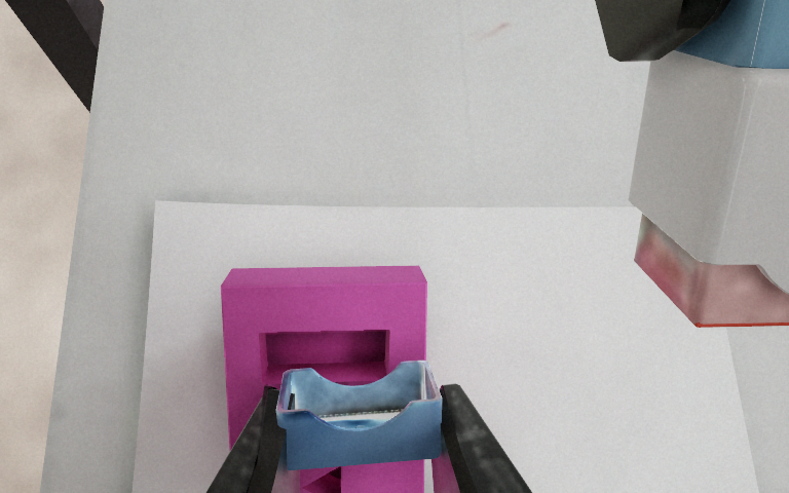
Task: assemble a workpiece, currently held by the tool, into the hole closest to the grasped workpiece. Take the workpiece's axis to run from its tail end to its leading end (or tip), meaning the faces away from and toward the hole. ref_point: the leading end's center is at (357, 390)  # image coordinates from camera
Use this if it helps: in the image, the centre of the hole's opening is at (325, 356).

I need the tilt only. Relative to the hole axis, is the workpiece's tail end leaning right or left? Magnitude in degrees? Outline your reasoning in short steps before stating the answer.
Leading end at (357, 390)
10 mm back along its center line: (360, 418)
If it were straight, that would be at (359, 419)
The difference has a component of 0.4 px right
At about 6.71 px/mm, that's 0.4 / 6.71 = 0.1 mm
Its tail end leans asin(0.1 / 10) = 1° that way, so its leading end points left
So: Right, 1 deg
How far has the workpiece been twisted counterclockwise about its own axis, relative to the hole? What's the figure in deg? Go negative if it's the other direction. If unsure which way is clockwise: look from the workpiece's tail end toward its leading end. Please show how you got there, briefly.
Across its leading end, its midline runs from (285, 395) to (428, 385)
Matched to the hole, that would run from (285, 393) to (428, 388)
So it's rolled about 2° counterclockwise
So: 2
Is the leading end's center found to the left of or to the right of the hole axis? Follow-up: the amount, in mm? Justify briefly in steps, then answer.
Leading end at (357, 390), hole at (325, 356)
Gap along the axis ≈ 16.9 mm
Pushed straight in, it lands at (355, 352)
Its miss has a component of 30.2 px right
Scale that way ≈ 5.31 px/mm
Offset = 30.2 / 5.31 = 5.7 mm
So: Right, 5.7 mm
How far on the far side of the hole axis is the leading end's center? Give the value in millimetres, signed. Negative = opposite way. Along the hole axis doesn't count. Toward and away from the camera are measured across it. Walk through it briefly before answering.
Leading end at (357, 390), hole at (325, 356)
Gap along the axis ≈ 16.9 mm
Pushed straight in, it lands at (355, 352)
Its miss has a component of 4.0 px to the near side
Scale that way ≈ 4.98 px/mm
Offset = 4.0 / 4.98 = 0.8 mm
So: -0.8
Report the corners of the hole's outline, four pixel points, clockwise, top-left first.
(258, 332), (390, 329), (389, 380), (260, 384)
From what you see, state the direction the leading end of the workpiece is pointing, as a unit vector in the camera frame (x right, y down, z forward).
[-0.09, -0.21, 0.97]
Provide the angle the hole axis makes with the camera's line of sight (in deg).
22 deg
